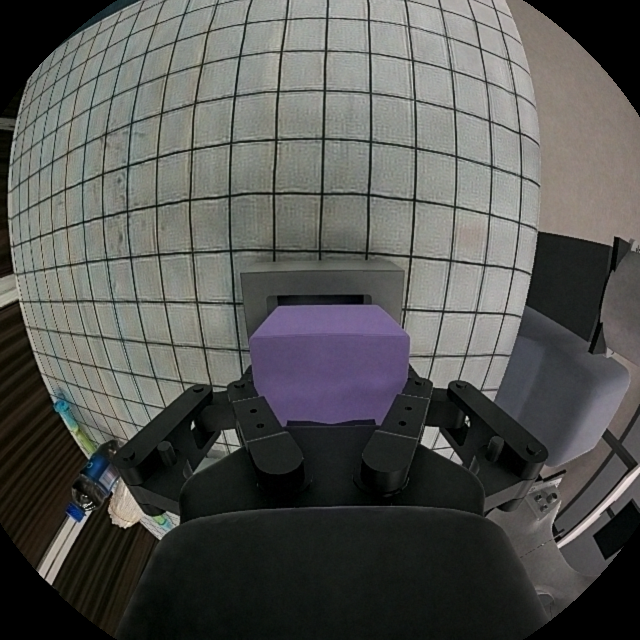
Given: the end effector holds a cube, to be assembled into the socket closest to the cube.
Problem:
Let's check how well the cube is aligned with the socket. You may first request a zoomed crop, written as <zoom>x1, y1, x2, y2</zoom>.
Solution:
<zoom>230, 230, 460, 460</zoom>
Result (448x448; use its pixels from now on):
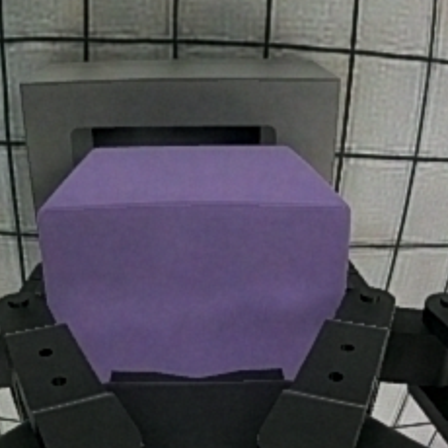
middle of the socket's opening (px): (174, 219)
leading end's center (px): (193, 239)
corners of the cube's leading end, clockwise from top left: (90, 147), (293, 143), (284, 319), (103, 321)
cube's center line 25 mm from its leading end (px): (194, 268)
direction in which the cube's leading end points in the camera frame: [0.02, -0.24, 0.97]
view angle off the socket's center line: 26°
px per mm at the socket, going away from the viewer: 2.5
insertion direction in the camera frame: [0.02, -0.36, 0.93]
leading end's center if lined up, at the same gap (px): (174, 225)
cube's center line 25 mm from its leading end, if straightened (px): (194, 277)
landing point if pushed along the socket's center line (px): (193, 232)

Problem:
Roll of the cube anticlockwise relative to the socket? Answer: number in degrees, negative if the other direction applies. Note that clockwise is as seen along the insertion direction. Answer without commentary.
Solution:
0

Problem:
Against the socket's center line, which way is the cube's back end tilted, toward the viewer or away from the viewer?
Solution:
toward

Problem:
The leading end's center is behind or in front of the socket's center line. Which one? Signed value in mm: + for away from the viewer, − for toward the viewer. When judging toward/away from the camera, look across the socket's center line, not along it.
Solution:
5.5

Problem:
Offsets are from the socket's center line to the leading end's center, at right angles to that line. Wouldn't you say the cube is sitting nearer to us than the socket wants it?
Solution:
No

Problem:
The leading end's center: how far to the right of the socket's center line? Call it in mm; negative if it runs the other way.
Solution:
6.8

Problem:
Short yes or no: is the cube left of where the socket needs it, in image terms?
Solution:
No
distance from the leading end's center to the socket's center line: 8.8 mm
